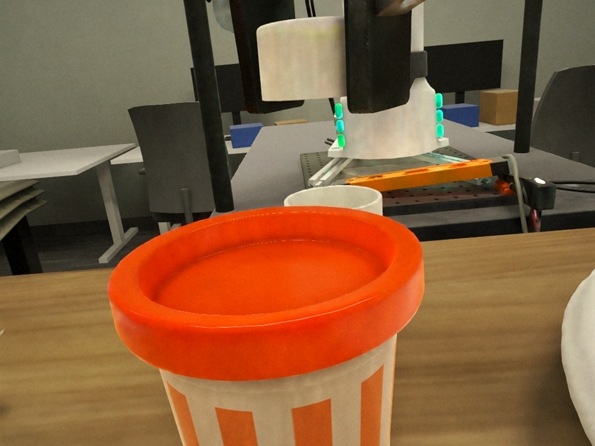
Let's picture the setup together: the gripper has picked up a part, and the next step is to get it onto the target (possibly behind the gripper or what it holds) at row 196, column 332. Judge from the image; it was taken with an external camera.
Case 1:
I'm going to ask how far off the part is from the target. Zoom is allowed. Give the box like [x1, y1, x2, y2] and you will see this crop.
[180, 10, 500, 330]
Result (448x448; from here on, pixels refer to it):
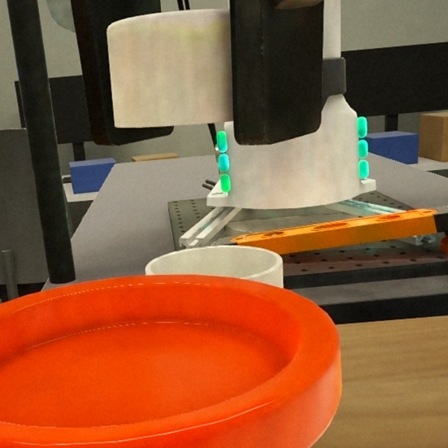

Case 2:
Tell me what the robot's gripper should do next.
Shift the part 3 mm right and 6 mm toward the camera. Then slide it straight on.
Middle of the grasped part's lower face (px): [192, 121]
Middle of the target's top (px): [213, 261]
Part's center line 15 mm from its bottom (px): [188, 45]
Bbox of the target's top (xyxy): [145, 244, 282, 283]
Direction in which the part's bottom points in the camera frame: [0.07, 0.95, 0.31]
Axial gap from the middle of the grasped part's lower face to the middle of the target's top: 29 mm
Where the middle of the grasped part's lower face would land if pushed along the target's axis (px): [201, 255]
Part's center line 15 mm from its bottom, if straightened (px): [187, 45]
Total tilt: 1 degree
